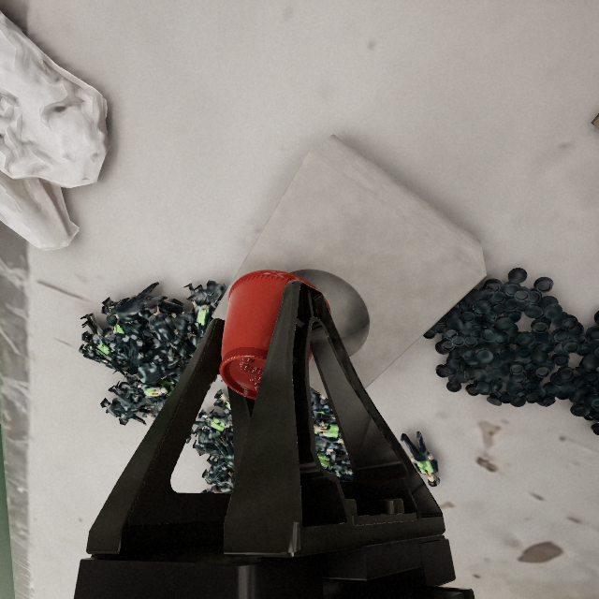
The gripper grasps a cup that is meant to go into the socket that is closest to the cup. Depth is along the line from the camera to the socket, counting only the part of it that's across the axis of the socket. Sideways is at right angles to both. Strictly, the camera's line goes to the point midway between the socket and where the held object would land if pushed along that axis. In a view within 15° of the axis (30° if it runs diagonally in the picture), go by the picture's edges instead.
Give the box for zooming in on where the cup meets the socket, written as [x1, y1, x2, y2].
[110, 140, 390, 420]
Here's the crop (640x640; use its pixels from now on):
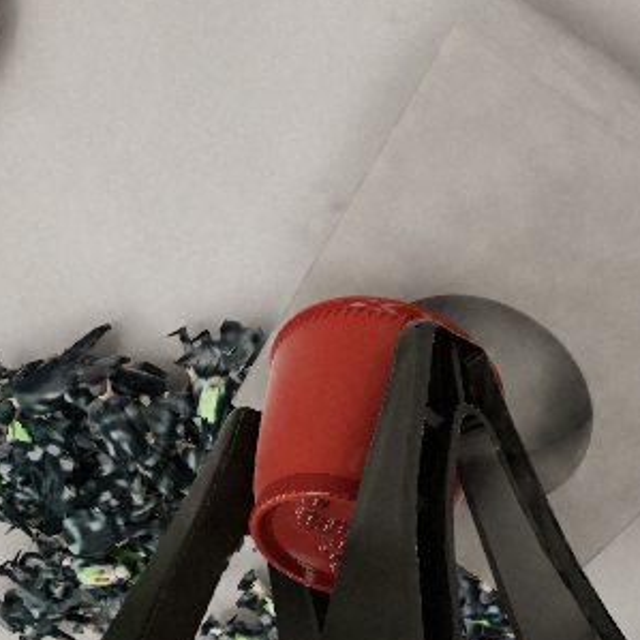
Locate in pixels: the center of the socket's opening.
(469, 407)
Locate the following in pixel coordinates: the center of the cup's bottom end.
(387, 386)
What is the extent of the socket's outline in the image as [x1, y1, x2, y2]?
[354, 295, 592, 508]
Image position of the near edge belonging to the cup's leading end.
(435, 310)
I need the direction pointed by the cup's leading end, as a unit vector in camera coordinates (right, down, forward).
[0.20, -0.69, 0.69]
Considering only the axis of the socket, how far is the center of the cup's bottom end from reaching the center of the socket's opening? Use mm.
11.0 mm
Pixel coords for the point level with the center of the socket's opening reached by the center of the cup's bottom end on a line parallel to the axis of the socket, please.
(409, 354)
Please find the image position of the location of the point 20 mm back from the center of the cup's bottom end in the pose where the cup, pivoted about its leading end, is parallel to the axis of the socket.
(339, 453)
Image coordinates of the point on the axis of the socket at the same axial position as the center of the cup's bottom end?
(450, 441)
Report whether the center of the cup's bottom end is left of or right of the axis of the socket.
left
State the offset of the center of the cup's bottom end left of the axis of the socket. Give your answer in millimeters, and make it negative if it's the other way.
+13.6
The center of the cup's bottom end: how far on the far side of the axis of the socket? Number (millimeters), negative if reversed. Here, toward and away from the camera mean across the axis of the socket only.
-2.8
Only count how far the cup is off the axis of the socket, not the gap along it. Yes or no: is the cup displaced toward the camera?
Yes
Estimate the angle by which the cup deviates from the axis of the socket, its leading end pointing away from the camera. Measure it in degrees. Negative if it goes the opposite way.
-11
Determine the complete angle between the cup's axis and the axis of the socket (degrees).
16
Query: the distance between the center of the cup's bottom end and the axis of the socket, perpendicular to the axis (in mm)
13.8
